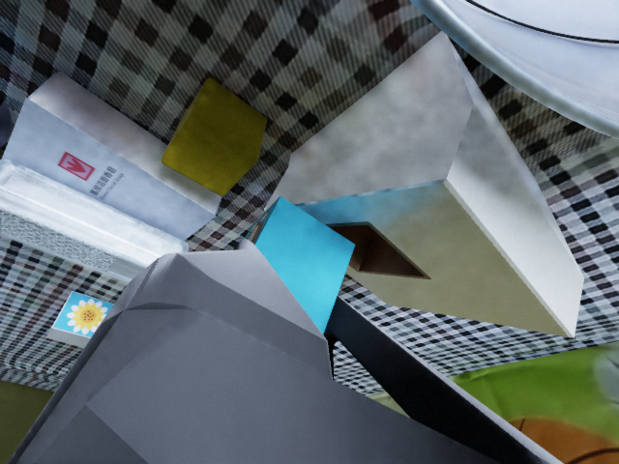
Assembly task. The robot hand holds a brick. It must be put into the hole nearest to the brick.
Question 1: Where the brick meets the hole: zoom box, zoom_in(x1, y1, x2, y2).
zoom_in(170, 0, 540, 370)
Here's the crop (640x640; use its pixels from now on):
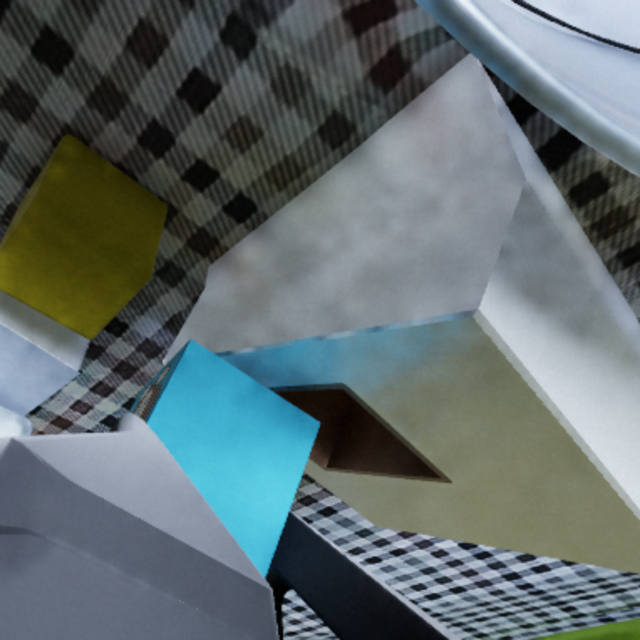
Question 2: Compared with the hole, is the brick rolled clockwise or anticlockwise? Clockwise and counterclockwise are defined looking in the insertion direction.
anticlockwise
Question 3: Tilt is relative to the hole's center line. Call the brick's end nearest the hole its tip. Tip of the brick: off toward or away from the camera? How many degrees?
Away, 9°
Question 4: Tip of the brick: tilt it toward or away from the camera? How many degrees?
Toward, 9°
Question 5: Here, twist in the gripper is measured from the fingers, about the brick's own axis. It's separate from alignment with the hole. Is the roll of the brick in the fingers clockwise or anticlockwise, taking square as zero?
anticlockwise
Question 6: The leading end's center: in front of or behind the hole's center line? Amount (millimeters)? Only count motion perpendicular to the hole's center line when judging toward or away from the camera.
2.6 mm in front
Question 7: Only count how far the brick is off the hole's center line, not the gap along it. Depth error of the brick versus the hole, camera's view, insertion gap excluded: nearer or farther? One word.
nearer
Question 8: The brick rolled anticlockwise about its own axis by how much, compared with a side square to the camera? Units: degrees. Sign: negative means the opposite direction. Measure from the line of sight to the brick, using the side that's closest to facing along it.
-14
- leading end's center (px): (224, 404)
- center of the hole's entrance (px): (332, 434)
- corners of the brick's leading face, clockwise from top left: (188, 336), (322, 421), (252, 457), (141, 390)
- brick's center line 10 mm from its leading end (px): (207, 442)
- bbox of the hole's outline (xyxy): [232, 387, 442, 478]
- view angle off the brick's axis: 62°
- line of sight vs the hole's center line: 69°
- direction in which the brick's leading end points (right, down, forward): [0.37, -0.80, 0.48]
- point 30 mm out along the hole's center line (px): (279, 558)
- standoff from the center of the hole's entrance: 5.4 mm
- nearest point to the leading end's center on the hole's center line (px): (323, 455)
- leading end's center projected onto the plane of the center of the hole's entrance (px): (235, 384)
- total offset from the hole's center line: 24.7 mm
